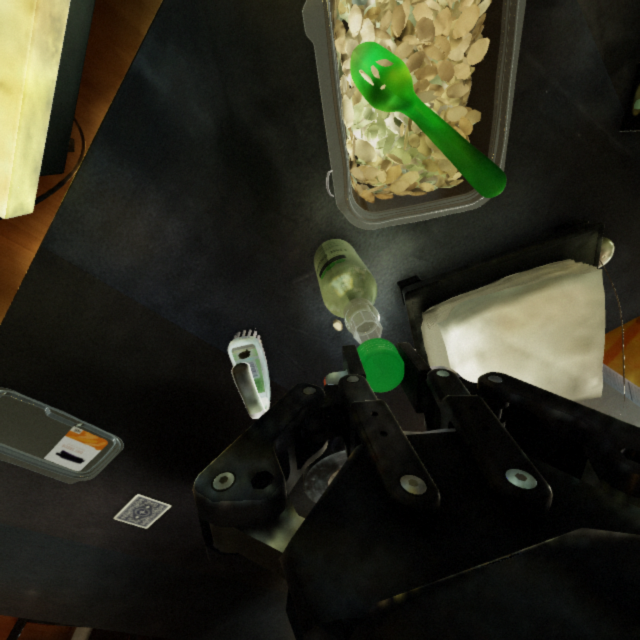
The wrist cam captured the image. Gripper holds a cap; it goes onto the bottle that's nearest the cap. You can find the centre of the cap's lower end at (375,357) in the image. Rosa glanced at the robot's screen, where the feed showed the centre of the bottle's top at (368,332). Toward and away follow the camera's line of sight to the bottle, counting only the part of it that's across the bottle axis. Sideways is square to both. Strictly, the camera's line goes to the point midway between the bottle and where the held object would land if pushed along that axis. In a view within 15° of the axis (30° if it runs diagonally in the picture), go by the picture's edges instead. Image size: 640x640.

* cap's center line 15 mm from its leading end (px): (380,369)
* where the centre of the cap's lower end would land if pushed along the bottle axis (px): (362,329)

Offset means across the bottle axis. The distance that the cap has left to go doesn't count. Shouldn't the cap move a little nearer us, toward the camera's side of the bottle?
No

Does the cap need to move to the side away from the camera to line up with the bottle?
Yes

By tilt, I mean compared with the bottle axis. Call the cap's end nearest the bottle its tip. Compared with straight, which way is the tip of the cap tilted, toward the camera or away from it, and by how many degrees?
Away from the camera, 12°

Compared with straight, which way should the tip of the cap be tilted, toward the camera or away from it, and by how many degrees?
Toward the camera, 12°
